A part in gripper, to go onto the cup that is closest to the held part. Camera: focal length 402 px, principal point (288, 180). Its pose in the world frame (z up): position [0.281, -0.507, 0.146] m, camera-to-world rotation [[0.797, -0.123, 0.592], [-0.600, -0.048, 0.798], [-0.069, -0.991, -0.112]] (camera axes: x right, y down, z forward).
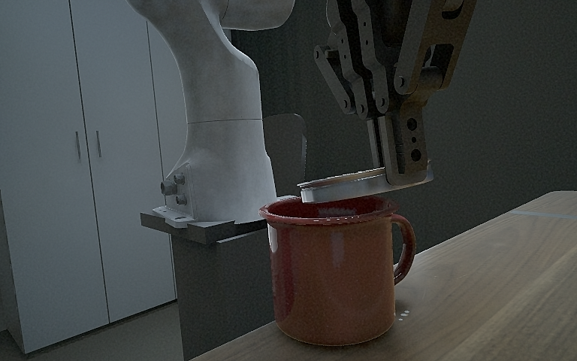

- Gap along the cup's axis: 8.0 mm
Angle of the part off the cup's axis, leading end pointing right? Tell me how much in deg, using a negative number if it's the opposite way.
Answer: 8
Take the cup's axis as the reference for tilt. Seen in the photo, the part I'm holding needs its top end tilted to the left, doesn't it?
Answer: No
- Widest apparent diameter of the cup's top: 141 px
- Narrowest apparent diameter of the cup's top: 25 px
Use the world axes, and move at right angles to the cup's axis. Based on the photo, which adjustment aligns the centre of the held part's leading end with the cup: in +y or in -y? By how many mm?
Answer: +y, 21.6 mm
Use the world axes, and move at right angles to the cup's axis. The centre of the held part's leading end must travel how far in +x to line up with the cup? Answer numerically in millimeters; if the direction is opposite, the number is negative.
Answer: -15.0
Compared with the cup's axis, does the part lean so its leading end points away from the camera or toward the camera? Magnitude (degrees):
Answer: Toward, 6°
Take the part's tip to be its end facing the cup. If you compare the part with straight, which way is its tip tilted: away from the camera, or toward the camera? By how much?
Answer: Toward the camera, 6 degrees
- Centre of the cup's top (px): (327, 204)
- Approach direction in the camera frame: [0.07, 0.99, 0.11]
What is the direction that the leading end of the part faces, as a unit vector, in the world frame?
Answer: [0.03, -0.17, -0.99]
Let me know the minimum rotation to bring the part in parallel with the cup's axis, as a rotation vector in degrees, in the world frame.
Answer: [10, 2, 0]
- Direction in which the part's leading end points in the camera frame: [0.19, 0.98, -0.01]
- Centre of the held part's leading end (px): (366, 191)
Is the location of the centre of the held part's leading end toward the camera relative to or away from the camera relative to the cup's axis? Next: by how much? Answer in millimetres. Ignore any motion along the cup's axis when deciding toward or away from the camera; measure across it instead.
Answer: Hard to tell from this view: probably between 12.0 mm toward and 4.0 mm away. A closer look or another angle would help.
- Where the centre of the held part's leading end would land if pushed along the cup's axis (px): (367, 203)
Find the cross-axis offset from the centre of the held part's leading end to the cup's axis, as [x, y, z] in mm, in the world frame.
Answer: [-15.0, 21.6, 0.0]
